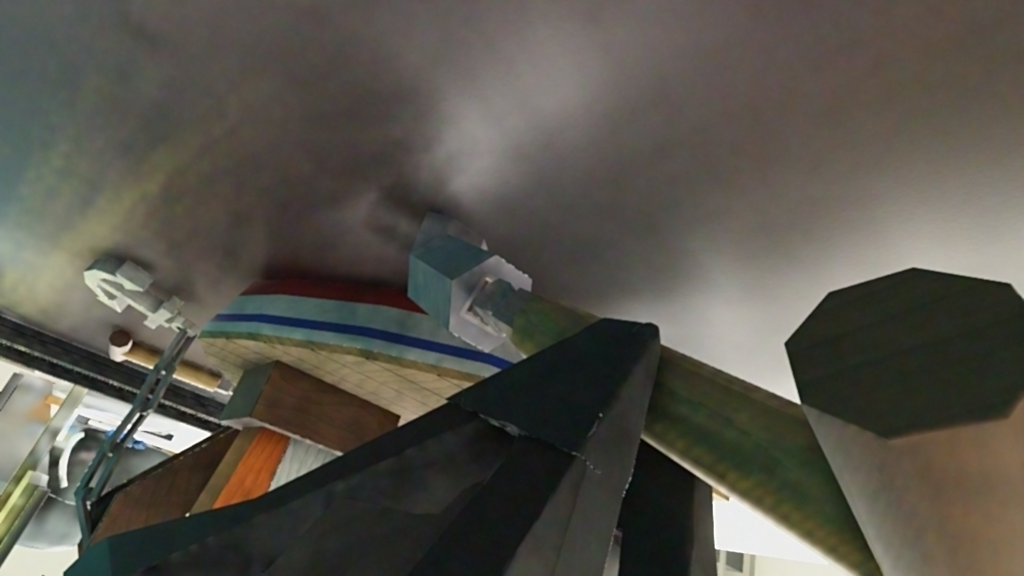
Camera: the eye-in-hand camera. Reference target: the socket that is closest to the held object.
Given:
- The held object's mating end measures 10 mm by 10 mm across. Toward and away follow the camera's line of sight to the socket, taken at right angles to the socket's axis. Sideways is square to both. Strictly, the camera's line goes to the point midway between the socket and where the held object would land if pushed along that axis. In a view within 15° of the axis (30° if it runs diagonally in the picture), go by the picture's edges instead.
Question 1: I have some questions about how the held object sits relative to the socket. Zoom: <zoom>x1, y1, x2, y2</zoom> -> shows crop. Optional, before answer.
<zoom>430, 230, 580, 380</zoom>
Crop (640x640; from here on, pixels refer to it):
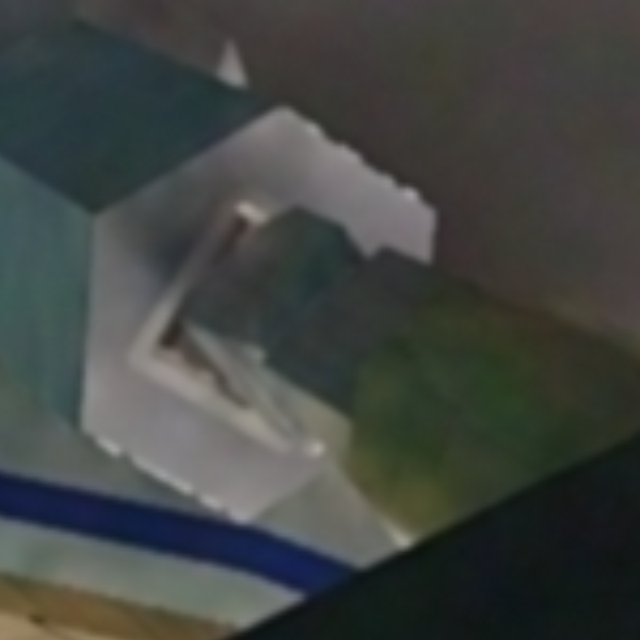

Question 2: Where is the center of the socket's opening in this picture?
(262, 318)

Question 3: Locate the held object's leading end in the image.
(256, 302)

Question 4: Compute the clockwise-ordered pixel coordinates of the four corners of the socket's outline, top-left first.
(241, 200), (373, 283), (282, 432), (147, 354)

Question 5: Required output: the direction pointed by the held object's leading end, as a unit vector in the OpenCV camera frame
[-0.46, -0.21, 0.86]

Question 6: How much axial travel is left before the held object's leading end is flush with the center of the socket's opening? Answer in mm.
3 mm

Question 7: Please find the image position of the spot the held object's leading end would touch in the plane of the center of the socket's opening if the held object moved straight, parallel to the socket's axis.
(238, 291)

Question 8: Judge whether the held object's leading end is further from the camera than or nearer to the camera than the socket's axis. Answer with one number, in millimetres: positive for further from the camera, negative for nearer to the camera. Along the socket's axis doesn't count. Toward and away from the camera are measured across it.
-2

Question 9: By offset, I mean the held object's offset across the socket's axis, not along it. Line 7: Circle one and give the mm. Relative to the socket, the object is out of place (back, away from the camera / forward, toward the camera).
Forward, toward the camera, 2 mm

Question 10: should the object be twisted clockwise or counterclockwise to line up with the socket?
counterclockwise

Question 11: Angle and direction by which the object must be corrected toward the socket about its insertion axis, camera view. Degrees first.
18° counterclockwise

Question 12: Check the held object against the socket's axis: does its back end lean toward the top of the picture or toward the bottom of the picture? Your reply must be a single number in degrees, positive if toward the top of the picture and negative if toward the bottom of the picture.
1
